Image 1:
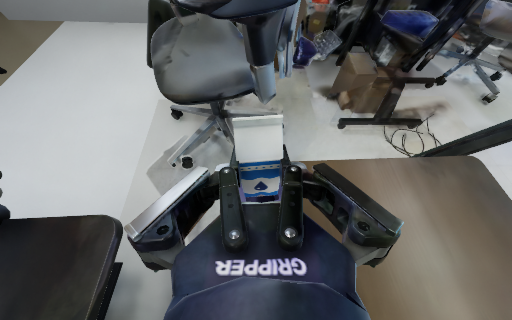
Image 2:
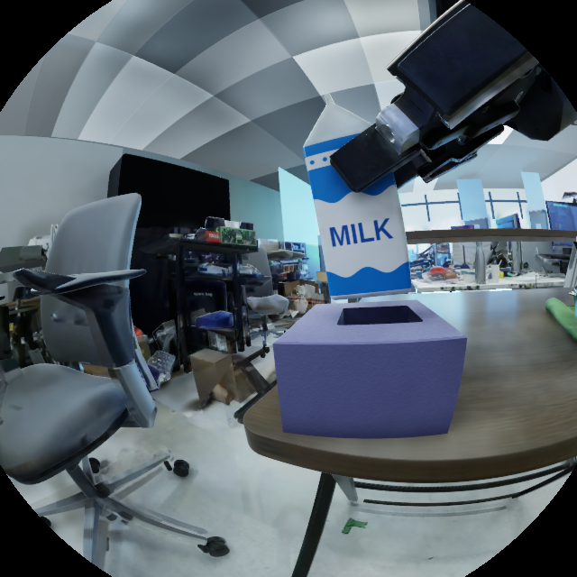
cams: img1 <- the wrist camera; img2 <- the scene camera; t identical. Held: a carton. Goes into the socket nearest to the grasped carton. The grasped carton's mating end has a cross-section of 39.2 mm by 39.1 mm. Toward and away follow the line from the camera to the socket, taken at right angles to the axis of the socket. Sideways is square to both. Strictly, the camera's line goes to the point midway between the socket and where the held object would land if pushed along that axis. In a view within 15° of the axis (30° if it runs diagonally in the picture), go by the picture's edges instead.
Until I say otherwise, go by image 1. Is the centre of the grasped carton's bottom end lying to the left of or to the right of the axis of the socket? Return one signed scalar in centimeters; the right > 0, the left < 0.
-0.04
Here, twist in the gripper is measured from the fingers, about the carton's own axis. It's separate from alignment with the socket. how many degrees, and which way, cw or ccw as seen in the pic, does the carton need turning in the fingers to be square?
3° cw
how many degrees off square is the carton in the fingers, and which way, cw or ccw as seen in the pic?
3° ccw
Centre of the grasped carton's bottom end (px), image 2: (373, 291)
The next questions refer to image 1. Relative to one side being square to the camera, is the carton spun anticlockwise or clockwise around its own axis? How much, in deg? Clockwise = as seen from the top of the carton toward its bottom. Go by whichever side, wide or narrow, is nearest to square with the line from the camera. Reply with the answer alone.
Anticlockwise, 2 degrees
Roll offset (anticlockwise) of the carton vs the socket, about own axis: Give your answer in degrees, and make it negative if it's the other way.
-8
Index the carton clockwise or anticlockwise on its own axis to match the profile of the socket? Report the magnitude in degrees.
Anticlockwise, 8 degrees
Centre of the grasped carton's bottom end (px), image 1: (260, 182)
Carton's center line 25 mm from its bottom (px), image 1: (260, 172)
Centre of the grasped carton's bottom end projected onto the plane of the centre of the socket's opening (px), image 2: (374, 314)
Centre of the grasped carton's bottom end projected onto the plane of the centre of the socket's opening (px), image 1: (260, 185)
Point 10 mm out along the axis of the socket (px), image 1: (260, 184)
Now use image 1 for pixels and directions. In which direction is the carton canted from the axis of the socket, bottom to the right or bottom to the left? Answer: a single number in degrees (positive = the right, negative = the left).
4
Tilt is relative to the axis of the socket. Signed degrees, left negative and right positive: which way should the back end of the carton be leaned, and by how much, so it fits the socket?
+4°
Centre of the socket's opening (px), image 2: (377, 314)
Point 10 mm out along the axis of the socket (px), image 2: (377, 295)
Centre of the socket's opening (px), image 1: (260, 187)
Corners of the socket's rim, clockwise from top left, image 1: (241, 175), (271, 170), (279, 199), (247, 206)
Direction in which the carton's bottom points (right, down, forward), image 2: [0.17, 0.98, 0.12]
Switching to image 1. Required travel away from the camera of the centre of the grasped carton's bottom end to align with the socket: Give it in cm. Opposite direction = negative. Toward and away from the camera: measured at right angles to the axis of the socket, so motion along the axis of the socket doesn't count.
-0.19
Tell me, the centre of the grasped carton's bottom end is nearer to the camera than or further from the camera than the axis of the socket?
Further
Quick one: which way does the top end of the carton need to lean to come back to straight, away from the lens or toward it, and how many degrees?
Toward the lens, 3°
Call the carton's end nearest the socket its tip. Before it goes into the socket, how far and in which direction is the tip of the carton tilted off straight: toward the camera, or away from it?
3° toward the camera
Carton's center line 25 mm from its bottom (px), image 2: (367, 244)
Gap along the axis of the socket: 1.22 cm
